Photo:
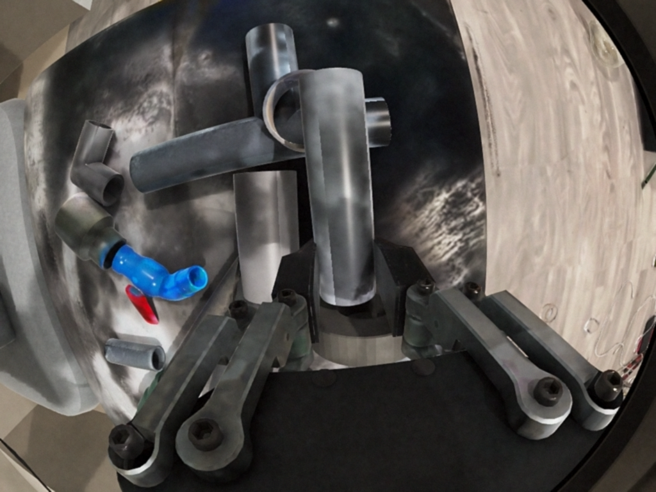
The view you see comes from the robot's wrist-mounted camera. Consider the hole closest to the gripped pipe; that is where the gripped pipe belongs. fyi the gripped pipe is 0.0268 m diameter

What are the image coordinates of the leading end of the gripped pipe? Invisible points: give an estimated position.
(348, 292)

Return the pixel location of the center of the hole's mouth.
(365, 305)

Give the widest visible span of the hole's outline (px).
58 px

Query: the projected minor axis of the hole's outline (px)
25 px

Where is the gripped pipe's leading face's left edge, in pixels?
(320, 293)

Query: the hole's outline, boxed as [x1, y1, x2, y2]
[336, 293, 394, 319]

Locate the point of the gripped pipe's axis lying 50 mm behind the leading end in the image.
(340, 187)

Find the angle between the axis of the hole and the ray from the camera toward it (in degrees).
64.1 degrees

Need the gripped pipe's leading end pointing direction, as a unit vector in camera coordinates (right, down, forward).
[0.09, 0.94, 0.32]

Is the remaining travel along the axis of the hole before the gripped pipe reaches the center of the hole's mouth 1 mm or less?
no

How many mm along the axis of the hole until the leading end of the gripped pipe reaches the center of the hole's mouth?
6.5 mm

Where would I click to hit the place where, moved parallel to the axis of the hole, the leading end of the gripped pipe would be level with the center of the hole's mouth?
(348, 304)

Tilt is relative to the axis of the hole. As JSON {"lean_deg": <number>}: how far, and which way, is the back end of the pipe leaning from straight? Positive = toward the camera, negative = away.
{"lean_deg": 5.0}

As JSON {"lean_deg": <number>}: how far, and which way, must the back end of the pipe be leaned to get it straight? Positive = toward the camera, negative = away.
{"lean_deg": -5.0}

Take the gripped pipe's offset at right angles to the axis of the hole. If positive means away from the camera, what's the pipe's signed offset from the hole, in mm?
+2.2 mm

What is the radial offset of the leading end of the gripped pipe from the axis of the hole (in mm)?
8.4 mm
